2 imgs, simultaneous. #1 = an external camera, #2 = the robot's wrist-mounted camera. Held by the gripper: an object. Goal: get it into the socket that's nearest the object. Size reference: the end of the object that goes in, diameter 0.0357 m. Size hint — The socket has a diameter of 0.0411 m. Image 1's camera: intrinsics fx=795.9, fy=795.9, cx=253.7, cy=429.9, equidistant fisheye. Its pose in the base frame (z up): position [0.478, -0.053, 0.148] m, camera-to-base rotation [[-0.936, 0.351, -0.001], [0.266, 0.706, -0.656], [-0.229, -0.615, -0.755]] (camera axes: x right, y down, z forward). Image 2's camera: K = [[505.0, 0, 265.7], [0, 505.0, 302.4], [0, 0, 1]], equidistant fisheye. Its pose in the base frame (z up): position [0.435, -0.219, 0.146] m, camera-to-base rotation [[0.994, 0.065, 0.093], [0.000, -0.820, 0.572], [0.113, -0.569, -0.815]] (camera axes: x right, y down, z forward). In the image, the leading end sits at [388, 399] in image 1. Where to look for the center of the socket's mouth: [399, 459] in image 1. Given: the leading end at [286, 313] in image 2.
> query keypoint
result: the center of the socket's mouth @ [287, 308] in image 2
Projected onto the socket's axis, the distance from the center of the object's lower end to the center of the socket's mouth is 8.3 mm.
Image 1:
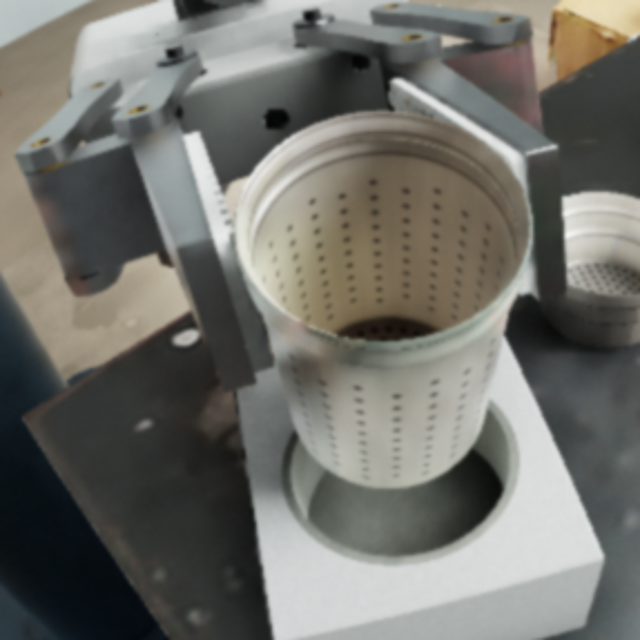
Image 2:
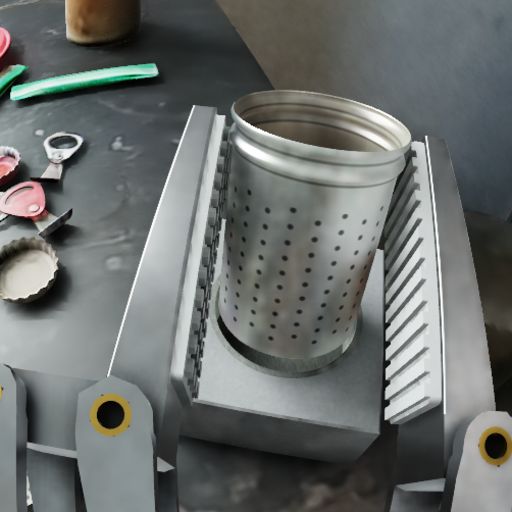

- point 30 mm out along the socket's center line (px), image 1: [382, 346]
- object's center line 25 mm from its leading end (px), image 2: [301, 232]
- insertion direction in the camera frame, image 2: [-0.11, 0.57, 0.81]
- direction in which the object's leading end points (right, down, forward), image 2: [-0.12, 0.77, 0.63]
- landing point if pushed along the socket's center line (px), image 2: [281, 329]
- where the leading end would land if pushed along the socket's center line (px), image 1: [392, 427]

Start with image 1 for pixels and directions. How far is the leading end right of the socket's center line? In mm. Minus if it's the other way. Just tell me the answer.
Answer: -0.4

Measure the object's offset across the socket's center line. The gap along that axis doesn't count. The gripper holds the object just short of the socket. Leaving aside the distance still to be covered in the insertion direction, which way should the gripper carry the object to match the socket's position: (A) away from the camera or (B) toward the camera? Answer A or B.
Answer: B

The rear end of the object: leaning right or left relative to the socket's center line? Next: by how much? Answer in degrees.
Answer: 3 degrees right

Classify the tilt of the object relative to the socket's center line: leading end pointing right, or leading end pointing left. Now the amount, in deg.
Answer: 3 degrees left

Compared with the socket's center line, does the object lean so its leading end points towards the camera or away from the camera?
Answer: away
